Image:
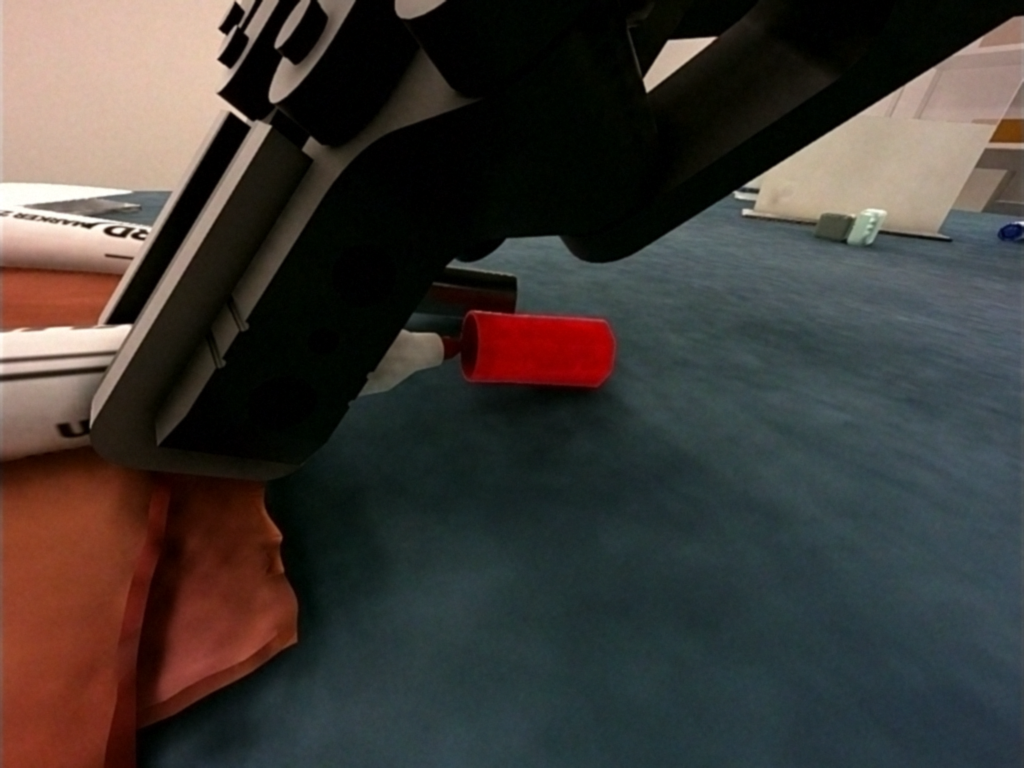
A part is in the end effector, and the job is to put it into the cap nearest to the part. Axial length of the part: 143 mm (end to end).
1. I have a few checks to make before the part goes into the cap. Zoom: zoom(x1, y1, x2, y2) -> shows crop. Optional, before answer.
zoom(370, 270, 510, 410)
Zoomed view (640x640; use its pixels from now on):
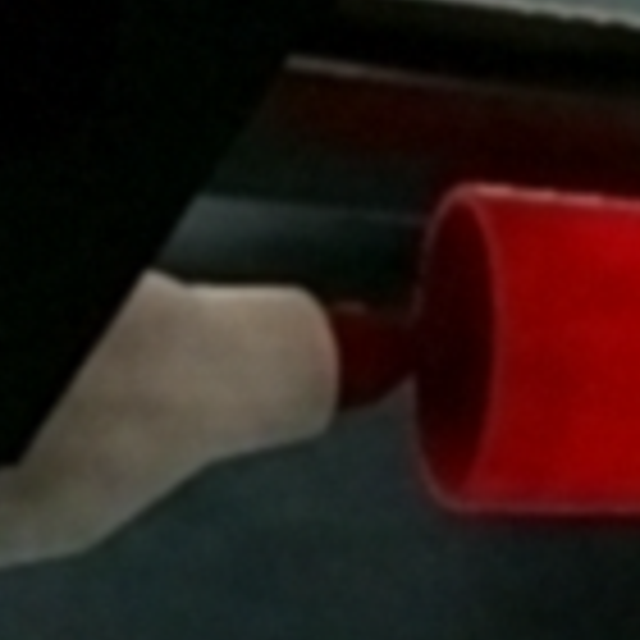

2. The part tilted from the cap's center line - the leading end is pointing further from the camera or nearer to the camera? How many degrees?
Further, 19°

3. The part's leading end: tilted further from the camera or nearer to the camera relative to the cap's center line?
Further
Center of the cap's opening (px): [451, 347]
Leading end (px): [416, 351]

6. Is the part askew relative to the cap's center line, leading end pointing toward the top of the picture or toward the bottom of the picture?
Up

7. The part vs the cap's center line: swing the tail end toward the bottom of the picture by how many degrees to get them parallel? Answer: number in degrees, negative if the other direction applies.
-8
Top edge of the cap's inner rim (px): [458, 202]
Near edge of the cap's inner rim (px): [494, 349]
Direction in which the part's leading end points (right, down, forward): [0.75, -0.15, 0.64]
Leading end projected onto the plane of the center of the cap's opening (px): [452, 352]
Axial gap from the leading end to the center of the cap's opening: 1.7 mm
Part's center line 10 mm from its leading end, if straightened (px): [189, 338]
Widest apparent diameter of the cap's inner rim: 287 px
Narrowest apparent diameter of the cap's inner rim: 78 px
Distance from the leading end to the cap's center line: 0.3 mm
